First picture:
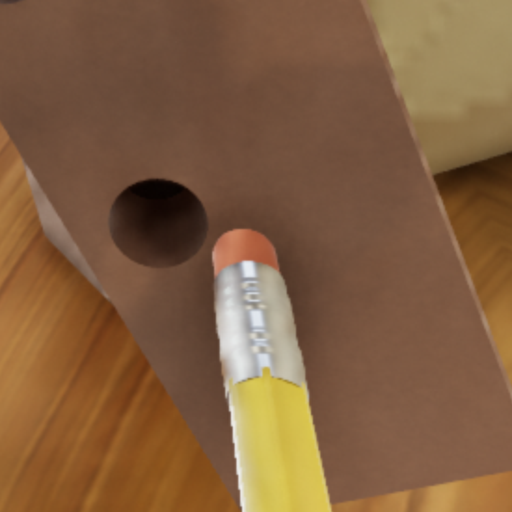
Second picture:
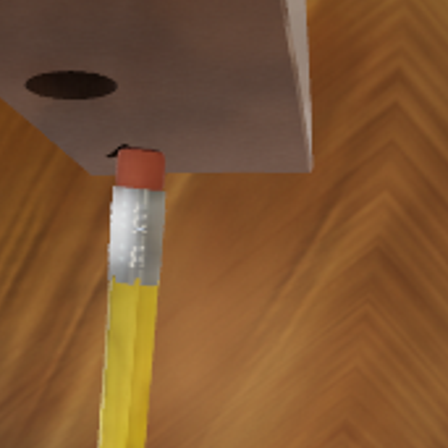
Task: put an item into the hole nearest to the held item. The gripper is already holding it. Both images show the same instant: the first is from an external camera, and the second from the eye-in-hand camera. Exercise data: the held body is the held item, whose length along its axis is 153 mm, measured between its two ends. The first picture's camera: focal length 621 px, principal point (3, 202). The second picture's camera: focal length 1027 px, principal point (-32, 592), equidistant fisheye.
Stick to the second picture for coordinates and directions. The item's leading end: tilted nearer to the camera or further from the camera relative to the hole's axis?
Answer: nearer
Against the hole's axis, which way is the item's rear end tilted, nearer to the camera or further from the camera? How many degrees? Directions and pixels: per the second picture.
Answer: 17° further
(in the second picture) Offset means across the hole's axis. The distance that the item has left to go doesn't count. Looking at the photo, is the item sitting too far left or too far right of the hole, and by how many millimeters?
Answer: Too far right, 9.5 mm
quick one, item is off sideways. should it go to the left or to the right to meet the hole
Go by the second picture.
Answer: to the left
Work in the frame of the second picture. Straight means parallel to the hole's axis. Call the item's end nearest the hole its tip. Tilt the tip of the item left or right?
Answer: Left
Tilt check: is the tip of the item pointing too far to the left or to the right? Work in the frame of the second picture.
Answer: right
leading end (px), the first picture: (242, 246)
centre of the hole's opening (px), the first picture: (157, 225)
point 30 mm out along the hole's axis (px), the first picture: (162, 388)
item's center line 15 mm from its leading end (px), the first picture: (260, 361)
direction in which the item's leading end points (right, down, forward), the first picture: [0.15, -0.70, 0.70]
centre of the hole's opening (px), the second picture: (71, 85)
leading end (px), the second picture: (142, 147)
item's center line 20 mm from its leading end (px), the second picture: (132, 288)
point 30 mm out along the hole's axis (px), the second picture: (71, 297)
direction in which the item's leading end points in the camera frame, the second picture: [0.02, -0.88, -0.47]
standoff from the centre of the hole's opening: 8.9 mm
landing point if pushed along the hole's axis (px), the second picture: (141, 86)
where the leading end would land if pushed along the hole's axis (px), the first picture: (232, 209)
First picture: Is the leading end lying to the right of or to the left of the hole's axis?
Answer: right
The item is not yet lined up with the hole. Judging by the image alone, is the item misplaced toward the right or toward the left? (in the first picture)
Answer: Toward the right
